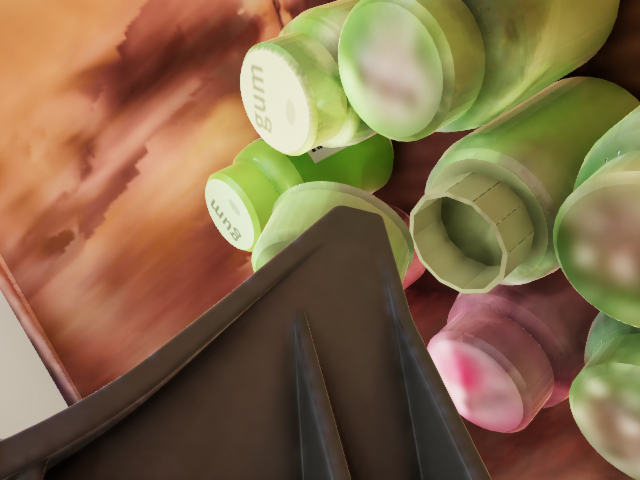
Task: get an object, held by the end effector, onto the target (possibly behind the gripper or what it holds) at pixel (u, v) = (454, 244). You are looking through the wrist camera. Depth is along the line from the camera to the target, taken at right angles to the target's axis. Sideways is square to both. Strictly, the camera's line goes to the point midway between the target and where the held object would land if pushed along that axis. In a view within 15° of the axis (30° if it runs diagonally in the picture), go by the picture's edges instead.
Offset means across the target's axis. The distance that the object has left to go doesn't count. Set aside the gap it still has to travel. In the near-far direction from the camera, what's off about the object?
It's too far from the camera.

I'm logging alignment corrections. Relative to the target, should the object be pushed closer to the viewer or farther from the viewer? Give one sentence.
It should be pushed closer to the viewer.

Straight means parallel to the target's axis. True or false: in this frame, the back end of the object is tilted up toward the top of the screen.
False

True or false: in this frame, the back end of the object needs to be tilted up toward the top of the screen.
True

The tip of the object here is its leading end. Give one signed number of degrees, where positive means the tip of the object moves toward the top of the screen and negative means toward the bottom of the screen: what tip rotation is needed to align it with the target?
-26.3

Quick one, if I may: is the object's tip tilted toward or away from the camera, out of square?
Away

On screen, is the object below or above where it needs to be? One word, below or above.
above
